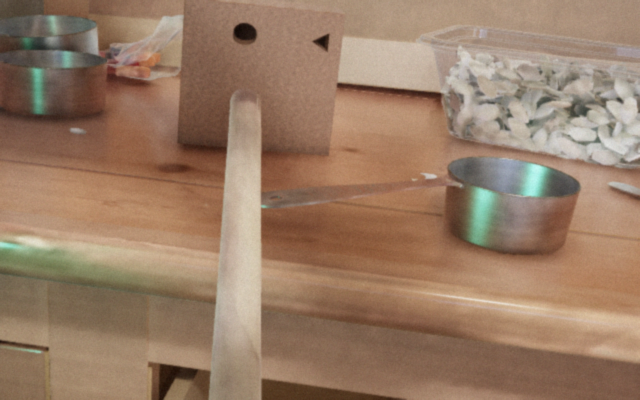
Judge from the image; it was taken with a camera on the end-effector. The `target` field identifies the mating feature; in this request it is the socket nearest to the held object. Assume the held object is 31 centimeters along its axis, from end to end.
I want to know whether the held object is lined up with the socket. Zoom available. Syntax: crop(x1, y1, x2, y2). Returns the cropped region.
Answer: crop(150, 0, 340, 190)
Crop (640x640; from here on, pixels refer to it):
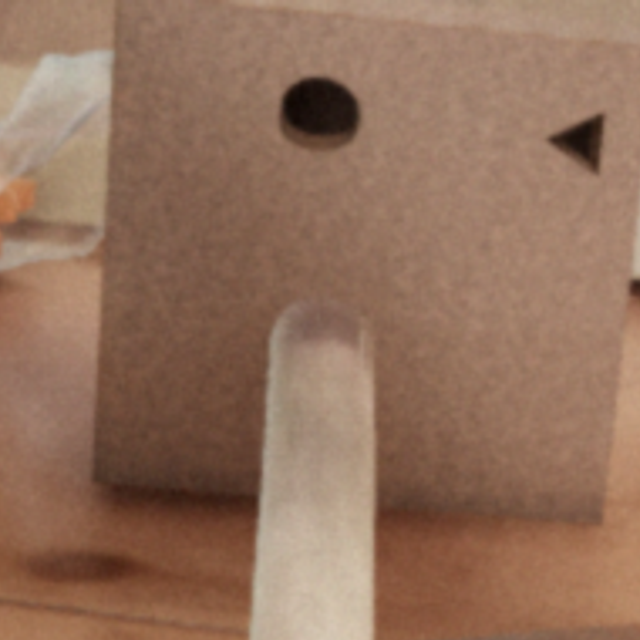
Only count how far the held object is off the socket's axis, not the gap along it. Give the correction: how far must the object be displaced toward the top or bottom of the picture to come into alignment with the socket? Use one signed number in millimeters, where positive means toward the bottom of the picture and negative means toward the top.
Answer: -4.6 mm
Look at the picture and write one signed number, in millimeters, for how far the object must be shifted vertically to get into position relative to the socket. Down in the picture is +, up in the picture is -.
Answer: -4.6 mm
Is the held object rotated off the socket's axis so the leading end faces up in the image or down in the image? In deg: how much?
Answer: 17° up
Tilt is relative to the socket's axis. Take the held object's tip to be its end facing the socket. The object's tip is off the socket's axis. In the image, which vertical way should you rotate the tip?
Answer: Down
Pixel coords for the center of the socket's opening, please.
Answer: (319, 116)
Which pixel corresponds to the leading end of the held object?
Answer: (321, 330)
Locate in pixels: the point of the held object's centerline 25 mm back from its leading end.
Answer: (318, 443)
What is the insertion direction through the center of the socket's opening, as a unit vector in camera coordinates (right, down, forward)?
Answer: [-0.08, -0.33, 0.94]
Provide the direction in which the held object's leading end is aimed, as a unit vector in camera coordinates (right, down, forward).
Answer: [-0.06, -0.59, 0.81]
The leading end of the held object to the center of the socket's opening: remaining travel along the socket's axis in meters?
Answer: Hard to tell from nearly end-on: probably 0.1470 to 0.1930 m. A look from the side would settle it.
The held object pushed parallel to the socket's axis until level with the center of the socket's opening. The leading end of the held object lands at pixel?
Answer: (336, 143)
